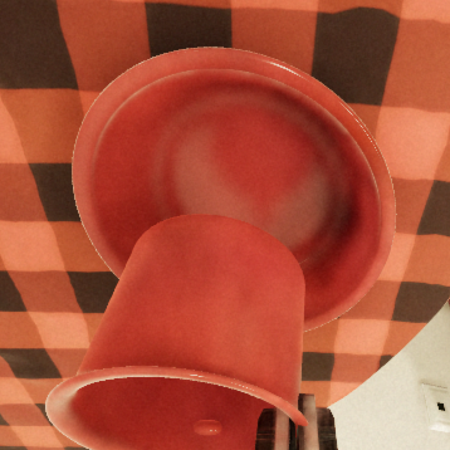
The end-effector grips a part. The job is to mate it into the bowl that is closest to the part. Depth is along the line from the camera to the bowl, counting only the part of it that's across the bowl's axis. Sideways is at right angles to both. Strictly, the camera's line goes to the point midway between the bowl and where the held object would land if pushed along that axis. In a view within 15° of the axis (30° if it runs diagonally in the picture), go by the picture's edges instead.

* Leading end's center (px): [222, 277]
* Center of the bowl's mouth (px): [241, 231]
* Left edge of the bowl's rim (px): [82, 178]
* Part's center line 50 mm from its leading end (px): [202, 365]
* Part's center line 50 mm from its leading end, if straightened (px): [200, 353]
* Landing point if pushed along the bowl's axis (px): [232, 242]
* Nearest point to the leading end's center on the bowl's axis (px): [231, 265]
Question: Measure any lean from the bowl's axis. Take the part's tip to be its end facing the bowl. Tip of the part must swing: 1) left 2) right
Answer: 2
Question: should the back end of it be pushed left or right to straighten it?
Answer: left
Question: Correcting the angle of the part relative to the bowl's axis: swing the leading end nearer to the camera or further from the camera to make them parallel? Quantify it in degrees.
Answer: Further, 9.4°
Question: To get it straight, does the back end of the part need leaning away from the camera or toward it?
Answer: Toward the camera
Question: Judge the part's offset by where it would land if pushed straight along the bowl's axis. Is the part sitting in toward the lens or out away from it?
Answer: out
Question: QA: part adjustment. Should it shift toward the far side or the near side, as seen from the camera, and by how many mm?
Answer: Near side, 9 mm
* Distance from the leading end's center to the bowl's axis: 0.9 cm
